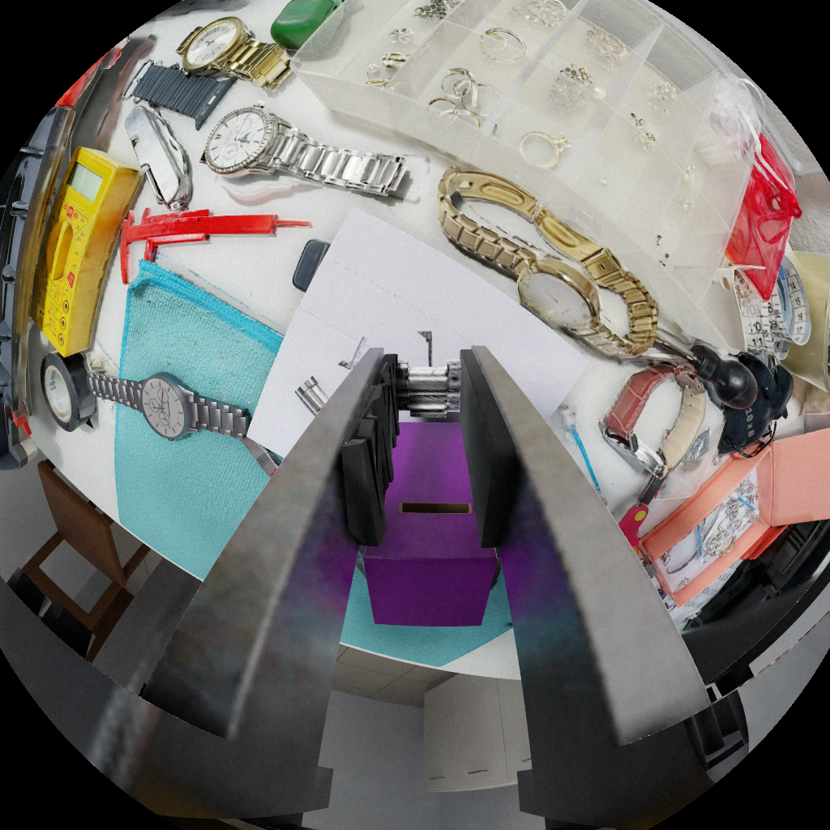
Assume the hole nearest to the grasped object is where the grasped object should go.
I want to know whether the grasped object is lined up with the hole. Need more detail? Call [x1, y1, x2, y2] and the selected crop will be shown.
[330, 350, 540, 560]
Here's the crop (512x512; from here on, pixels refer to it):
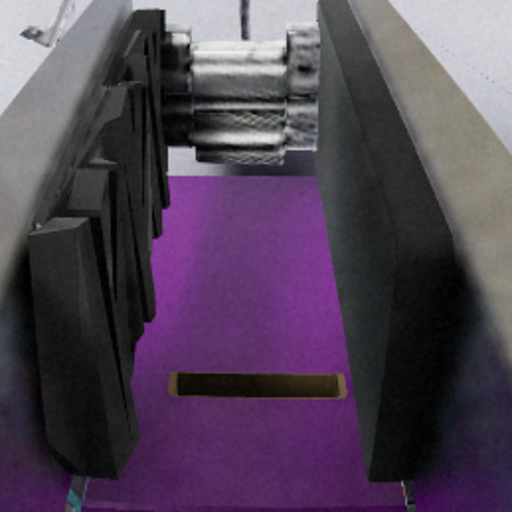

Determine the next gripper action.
Tilt the grasped object's tail end 6° away from the camera, pivoting on its leading end. Shift the grasped object 2.4 mm right and 9.2 mm towards the camera. Then push it straight in.
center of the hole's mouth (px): (257, 385)
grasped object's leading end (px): (240, 161)
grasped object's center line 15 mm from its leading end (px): (239, 33)
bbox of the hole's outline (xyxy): [174, 372, 340, 397]
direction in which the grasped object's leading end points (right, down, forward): [0.03, 0.88, 0.48]
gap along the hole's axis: 24.0 mm
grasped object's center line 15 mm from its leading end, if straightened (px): (241, 28)
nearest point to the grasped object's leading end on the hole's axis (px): (263, 197)
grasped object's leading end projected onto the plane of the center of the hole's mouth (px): (238, 338)
